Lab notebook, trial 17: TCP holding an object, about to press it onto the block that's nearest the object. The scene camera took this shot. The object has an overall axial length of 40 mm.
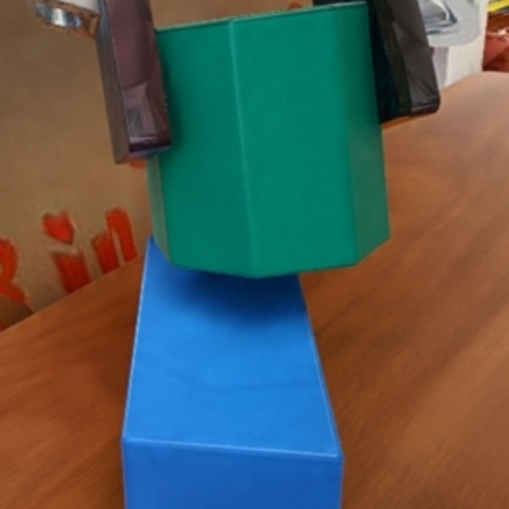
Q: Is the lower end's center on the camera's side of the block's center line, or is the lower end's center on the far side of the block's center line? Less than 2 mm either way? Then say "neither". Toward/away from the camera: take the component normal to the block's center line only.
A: far side
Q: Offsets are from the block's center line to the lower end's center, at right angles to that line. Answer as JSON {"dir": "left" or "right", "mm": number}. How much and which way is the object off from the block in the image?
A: {"dir": "right", "mm": 7.4}
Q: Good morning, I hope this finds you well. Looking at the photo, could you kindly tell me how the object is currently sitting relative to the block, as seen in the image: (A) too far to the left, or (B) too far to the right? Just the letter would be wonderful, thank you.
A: B
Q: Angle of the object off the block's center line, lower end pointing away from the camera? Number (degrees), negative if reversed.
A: -13
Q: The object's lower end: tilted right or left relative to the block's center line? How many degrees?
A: right, 5 degrees
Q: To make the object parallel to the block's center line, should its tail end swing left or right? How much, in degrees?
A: right, 5 degrees
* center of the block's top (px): (221, 317)
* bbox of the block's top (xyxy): [119, 232, 346, 459]
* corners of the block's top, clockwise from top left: (146, 232), (290, 234), (346, 459), (119, 439)
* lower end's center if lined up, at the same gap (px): (220, 273)
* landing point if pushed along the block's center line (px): (265, 284)
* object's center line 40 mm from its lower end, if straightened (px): (267, 21)
